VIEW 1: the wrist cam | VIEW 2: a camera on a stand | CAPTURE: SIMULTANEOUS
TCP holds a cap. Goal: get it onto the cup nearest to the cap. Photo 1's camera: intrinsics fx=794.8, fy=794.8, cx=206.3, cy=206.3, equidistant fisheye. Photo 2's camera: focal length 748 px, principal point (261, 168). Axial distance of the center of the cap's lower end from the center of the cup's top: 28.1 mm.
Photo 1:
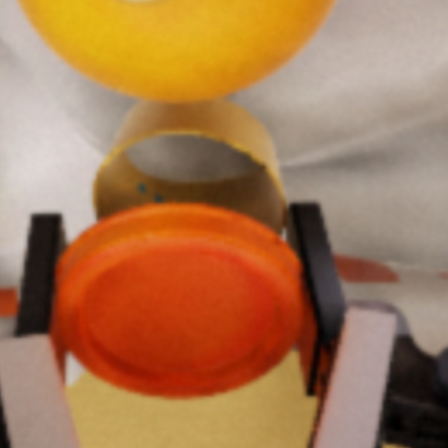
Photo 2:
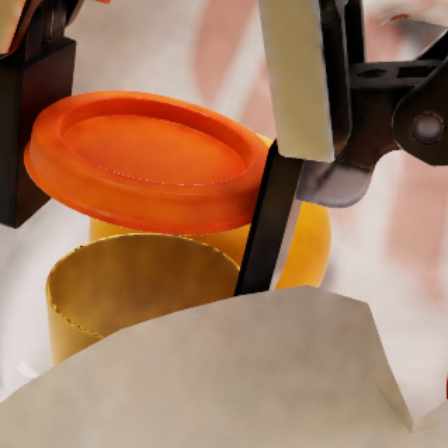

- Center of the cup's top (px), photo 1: (189, 210)
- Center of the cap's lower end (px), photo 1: (179, 297)
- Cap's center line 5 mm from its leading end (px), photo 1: (180, 315)
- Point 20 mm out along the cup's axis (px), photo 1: (180, 269)
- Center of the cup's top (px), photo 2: (148, 281)
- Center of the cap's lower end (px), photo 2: (153, 170)
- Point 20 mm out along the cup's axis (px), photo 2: (150, 202)
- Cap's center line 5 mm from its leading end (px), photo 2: (156, 148)
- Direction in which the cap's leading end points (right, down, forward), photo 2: [-0.19, 0.89, 0.41]
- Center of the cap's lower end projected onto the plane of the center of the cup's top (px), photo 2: (151, 283)
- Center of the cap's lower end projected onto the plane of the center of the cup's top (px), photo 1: (192, 212)

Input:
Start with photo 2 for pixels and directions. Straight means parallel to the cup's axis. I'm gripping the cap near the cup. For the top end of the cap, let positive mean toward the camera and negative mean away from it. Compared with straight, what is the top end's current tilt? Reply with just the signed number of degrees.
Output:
1.6

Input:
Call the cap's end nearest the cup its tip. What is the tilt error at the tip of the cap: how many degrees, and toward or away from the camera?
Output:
1.6° away from the camera

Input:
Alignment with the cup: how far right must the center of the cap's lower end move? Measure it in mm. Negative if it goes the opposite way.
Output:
-0.5

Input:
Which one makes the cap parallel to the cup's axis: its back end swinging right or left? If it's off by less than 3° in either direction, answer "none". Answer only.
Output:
Left

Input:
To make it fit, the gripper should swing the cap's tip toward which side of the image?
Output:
Right
